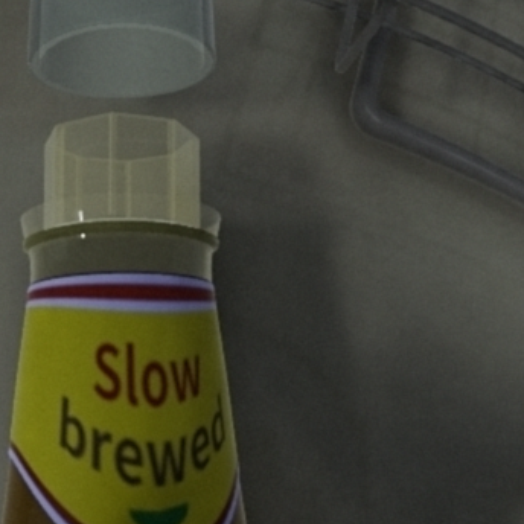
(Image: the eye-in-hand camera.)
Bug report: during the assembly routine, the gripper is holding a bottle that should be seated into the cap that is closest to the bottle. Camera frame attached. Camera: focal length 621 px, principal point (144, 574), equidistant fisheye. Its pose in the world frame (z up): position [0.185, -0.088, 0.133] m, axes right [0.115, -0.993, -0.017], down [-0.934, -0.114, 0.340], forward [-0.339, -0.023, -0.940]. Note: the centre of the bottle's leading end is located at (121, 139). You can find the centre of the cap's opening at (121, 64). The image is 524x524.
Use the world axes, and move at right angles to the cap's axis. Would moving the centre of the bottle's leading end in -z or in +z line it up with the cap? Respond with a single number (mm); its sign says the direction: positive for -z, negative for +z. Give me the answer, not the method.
-2.9
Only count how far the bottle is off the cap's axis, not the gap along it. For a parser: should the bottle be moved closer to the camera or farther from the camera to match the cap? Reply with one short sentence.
It should be moved closer to the camera.
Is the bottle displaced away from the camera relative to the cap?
Yes
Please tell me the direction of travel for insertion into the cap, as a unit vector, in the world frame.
[0.99, 0.13, 0.00]
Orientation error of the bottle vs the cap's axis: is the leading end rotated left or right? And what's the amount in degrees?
right, 1 degree
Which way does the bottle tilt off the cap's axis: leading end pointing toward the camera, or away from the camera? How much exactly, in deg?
away, 1 degree
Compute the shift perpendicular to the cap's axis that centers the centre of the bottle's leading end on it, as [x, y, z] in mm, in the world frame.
[0.0, -0.3, 2.9]
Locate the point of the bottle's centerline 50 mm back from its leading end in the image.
(122, 418)
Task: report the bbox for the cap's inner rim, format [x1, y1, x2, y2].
[40, 27, 204, 94]
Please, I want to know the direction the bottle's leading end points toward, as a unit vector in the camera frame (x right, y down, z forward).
[0.00, -0.94, -0.33]
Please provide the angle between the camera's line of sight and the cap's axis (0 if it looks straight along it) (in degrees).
63 degrees
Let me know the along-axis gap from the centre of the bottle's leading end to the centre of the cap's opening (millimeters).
14.1 mm
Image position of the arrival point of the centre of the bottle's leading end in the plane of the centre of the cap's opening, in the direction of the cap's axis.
(120, 71)
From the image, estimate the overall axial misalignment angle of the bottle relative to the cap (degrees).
1 degree
